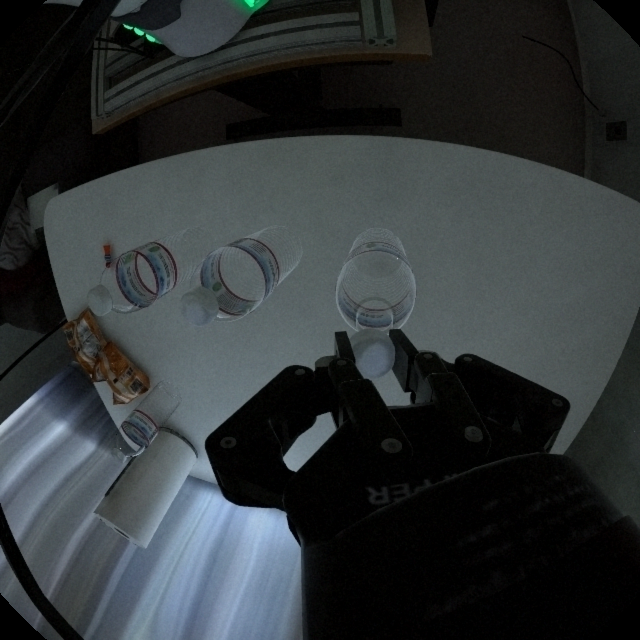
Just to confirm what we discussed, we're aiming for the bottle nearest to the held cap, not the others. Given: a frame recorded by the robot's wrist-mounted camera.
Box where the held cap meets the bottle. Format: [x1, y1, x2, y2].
[330, 280, 430, 380]
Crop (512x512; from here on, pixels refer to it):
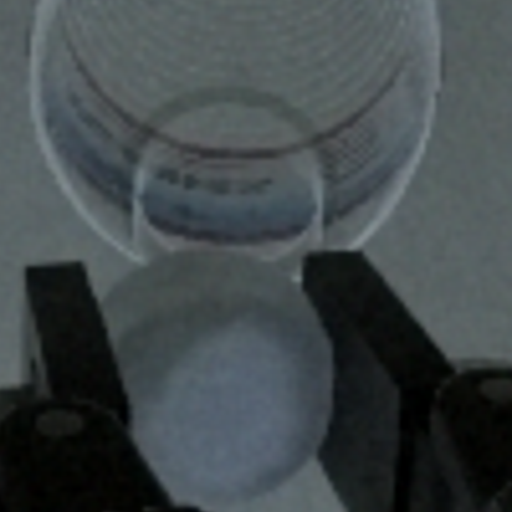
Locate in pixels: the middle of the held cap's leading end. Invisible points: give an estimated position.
(199, 359)
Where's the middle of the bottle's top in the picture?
(227, 230)
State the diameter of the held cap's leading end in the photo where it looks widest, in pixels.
248
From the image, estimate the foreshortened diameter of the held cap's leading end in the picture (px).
216
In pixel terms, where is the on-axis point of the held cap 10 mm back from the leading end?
(215, 401)
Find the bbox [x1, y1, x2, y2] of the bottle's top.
[132, 143, 322, 313]
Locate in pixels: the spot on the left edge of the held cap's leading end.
(75, 364)
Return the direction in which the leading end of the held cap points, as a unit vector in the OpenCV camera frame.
[-0.03, -0.35, 0.94]
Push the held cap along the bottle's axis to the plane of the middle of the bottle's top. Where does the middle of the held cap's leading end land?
(203, 308)
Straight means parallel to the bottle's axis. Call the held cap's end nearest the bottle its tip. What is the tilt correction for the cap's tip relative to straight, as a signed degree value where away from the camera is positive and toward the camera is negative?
-6°
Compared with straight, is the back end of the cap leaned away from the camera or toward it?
Toward the camera
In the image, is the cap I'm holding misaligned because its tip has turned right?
No
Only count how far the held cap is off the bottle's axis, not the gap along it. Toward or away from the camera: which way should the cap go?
Toward the camera
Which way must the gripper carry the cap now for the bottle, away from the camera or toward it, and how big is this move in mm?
Toward the camera, 11 mm.
